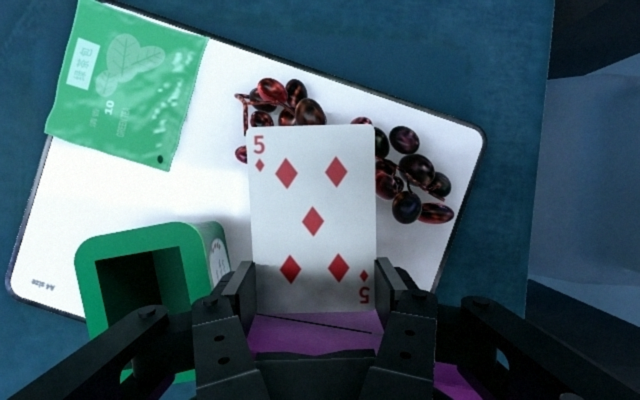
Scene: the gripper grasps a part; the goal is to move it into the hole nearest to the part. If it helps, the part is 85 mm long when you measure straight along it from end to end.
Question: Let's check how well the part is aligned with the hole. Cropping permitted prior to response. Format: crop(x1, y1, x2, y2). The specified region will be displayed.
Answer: crop(120, 10, 510, 400)
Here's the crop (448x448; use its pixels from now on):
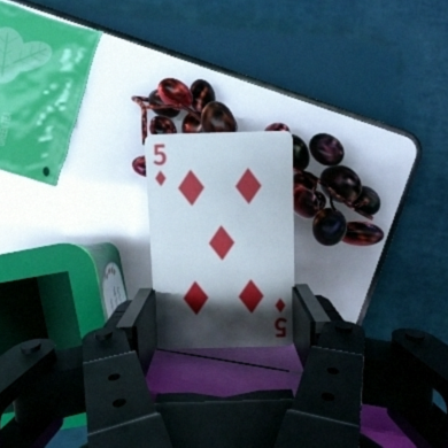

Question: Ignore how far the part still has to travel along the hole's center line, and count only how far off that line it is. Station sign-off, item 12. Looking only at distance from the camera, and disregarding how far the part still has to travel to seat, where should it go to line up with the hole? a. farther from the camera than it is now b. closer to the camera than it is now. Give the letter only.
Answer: a

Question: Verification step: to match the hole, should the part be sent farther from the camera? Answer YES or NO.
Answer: YES

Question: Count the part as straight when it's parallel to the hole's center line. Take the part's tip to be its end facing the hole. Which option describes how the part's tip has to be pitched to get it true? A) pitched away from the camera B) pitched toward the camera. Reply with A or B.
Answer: B

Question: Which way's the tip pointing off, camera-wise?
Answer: Away from the camera.

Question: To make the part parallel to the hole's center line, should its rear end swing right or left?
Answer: right

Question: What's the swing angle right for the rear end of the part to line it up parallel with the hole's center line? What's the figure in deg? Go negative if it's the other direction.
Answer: 11

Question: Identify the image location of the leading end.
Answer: (225, 347)

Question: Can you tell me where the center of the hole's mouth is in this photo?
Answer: (223, 360)

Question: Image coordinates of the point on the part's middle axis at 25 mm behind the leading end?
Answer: (223, 287)

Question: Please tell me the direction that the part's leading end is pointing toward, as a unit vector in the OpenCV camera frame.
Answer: [0.03, 0.99, 0.11]

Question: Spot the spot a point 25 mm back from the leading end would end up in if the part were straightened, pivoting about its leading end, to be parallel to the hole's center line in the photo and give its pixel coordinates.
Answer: (236, 287)

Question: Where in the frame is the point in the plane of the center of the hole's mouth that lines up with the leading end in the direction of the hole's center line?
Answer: (222, 367)
